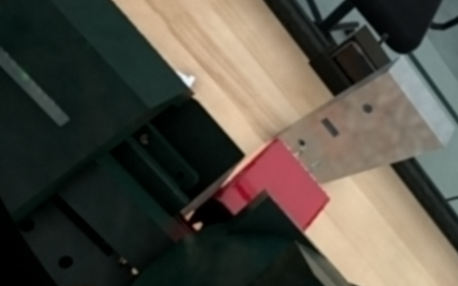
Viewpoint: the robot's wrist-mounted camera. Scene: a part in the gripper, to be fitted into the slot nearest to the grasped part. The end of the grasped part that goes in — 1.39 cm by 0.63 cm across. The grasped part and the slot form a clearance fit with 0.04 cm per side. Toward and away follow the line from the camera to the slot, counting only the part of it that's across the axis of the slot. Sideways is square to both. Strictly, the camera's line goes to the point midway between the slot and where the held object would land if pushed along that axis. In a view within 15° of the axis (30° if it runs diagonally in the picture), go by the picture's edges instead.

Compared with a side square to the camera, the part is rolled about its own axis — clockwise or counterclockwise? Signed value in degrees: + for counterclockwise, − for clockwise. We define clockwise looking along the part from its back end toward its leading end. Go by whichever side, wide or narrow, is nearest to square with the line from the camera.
-14
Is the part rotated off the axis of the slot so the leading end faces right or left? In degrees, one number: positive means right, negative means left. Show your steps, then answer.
Leading end at (311, 154)
30 mm back along its center line: (279, 188)
If it were straight, that would be at (282, 187)
The difference has a component of 1.5 px left
At about 1.78 px/mm, that's 1.5 / 1.78 = 0.8 mm
Its back end leans asin(0.8 / 30) = 2° that way, so its leading end points right
=> 2
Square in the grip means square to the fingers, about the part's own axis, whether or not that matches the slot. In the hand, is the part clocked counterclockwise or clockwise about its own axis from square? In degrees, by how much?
Clockwise, 1°
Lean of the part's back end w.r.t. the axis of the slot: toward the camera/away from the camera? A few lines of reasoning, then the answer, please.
If it were straight, the part would be seen about 55° from end-on
It's seen about 61° from end-on
Its back end leans 61 - 55 = 6° away from the camera, so its leading end points toward the camera
=> Away
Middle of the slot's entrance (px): (330, 127)
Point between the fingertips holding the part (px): (239, 226)
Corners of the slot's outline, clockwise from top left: (320, 120), (326, 117), (340, 134), (333, 137)
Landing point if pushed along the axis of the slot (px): (331, 132)
